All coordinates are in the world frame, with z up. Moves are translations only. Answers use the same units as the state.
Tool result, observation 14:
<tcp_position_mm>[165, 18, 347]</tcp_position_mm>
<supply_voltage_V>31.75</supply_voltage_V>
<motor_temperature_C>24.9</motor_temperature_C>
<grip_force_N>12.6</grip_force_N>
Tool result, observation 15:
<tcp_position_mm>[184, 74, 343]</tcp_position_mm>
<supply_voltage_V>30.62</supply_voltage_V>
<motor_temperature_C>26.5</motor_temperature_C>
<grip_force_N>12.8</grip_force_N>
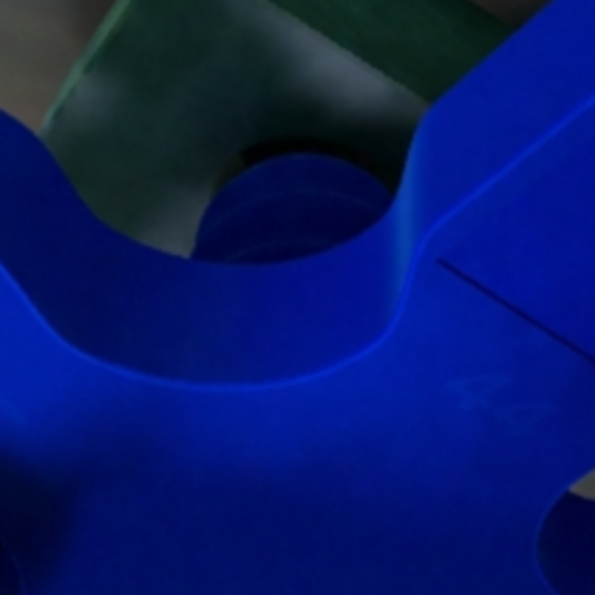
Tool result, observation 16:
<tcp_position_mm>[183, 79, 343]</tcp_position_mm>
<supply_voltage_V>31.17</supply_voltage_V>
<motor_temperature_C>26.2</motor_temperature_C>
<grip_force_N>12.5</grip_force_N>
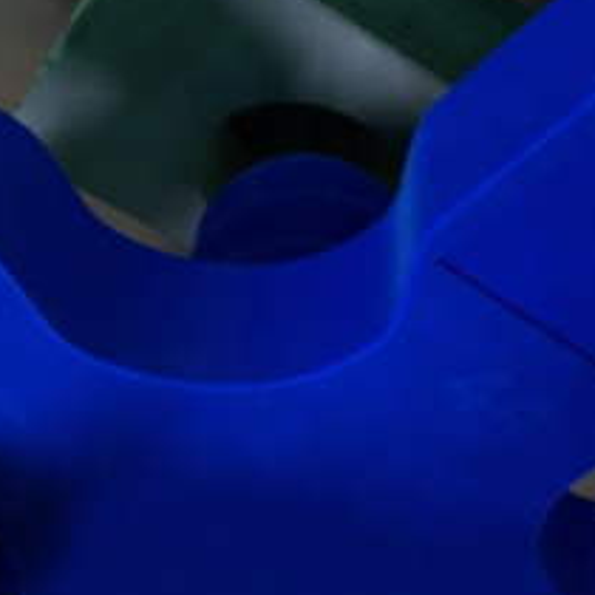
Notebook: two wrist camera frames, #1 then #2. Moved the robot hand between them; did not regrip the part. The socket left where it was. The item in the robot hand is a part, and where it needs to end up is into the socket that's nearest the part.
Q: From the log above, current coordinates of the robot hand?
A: [183, 79, 343]

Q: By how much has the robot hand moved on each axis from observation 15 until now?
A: [-1, 5, 0]
